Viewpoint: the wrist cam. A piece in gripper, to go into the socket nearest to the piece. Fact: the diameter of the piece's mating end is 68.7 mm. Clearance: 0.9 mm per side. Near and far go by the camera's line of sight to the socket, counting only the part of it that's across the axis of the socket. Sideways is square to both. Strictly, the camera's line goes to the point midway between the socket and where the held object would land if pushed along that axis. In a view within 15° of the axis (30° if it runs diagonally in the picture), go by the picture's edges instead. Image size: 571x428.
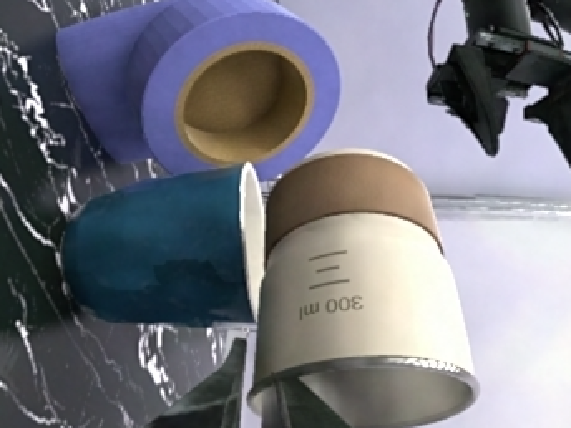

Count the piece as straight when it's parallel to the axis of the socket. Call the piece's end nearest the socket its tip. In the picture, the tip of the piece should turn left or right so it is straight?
left
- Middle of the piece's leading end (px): (346, 202)
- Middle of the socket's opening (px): (247, 108)
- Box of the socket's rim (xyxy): [183, 49, 307, 160]
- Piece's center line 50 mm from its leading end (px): (358, 309)
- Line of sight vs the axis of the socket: 36.0 degrees
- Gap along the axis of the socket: 89.0 mm
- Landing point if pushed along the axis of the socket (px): (264, 100)
